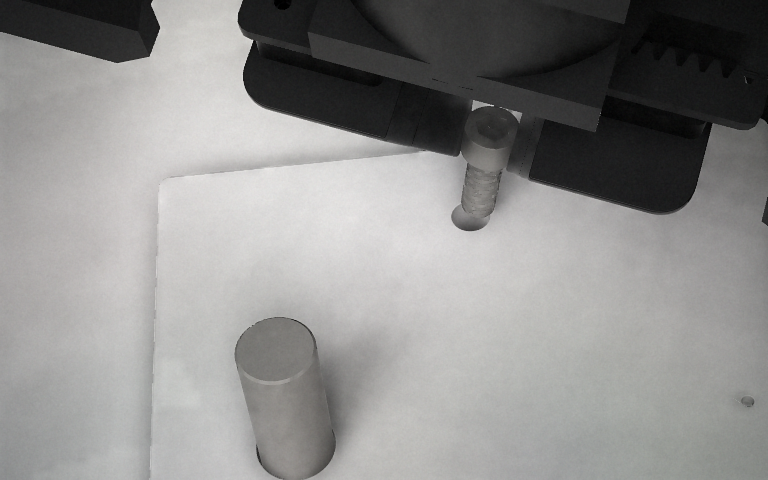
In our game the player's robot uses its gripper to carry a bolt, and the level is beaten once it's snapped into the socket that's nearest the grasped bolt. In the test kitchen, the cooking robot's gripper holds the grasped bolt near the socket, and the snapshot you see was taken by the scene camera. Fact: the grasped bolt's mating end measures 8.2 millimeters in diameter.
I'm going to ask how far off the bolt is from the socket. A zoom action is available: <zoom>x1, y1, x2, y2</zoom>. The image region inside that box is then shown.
<zoom>390, 120, 550, 280</zoom>
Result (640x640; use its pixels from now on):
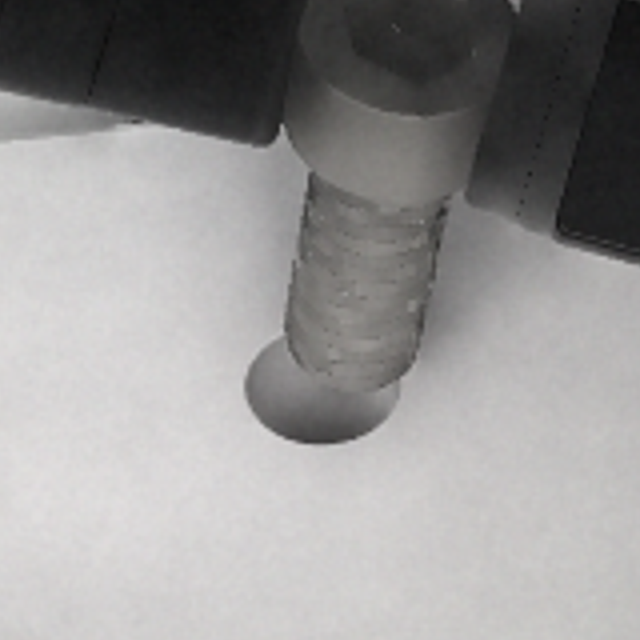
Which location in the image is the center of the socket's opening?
[322, 383]
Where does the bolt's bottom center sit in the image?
[351, 336]
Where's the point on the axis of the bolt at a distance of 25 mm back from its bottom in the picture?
[402, 64]
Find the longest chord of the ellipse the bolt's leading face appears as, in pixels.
139 px
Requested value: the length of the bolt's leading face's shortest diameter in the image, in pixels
108 px
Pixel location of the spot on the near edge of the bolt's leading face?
[353, 392]
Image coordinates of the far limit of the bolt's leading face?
[349, 281]
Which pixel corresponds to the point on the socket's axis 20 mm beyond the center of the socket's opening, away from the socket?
[312, 156]
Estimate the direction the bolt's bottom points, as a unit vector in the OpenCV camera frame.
[-0.07, 0.59, 0.80]
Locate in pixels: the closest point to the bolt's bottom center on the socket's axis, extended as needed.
[322, 376]
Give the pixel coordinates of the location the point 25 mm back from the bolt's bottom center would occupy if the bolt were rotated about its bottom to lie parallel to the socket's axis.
[340, 48]
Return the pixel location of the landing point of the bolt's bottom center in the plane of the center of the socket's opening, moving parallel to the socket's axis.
[351, 343]
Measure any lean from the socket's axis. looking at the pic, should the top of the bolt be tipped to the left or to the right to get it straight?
left
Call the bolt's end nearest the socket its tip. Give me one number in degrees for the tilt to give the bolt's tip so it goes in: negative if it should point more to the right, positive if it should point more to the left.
-8°
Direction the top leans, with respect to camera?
Toward the camera.
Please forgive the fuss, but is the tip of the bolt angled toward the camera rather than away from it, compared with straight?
No
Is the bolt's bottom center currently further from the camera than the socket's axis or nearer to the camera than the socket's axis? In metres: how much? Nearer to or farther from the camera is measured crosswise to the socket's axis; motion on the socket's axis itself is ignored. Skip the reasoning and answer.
Further, 0.003 m
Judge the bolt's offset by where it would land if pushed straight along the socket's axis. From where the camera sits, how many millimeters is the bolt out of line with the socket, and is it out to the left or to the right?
2 mm, to the right
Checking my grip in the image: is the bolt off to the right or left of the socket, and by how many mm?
Right, 2 mm
